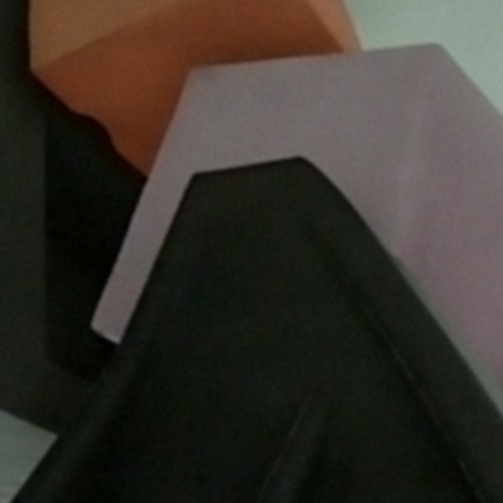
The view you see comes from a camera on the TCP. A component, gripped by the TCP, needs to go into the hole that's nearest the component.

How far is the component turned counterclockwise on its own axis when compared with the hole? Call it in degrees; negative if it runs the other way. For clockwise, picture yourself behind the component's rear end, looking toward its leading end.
1
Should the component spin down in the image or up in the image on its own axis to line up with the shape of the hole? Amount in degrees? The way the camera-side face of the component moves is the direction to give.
Up, 1°
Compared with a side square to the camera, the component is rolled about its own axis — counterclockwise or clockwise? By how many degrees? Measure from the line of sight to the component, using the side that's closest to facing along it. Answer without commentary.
Clockwise, 18°
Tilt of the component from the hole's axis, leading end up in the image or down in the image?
Up
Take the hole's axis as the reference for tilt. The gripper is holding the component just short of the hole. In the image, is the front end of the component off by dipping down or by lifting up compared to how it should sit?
up
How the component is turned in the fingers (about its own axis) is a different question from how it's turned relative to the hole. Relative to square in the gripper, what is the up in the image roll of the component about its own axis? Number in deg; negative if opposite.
0
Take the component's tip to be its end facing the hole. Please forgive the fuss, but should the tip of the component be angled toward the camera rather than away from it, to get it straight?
Yes
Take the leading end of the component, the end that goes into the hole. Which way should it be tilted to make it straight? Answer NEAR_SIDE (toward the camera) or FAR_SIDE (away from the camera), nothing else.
NEAR_SIDE
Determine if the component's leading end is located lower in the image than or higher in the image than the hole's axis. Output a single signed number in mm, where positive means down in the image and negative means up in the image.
0
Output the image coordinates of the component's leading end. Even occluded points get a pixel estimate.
[232, 250]
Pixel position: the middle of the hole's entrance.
[133, 285]
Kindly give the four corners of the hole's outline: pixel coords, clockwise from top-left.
[44, 110], [192, 233], [220, 445], [45, 359]
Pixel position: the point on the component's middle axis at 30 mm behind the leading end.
[444, 265]
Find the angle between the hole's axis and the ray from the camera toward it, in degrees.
63°
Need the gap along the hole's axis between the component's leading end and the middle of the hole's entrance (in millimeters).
15 mm
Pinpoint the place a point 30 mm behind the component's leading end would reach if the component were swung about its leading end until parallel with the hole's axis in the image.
[453, 149]
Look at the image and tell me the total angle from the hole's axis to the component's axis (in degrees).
33°
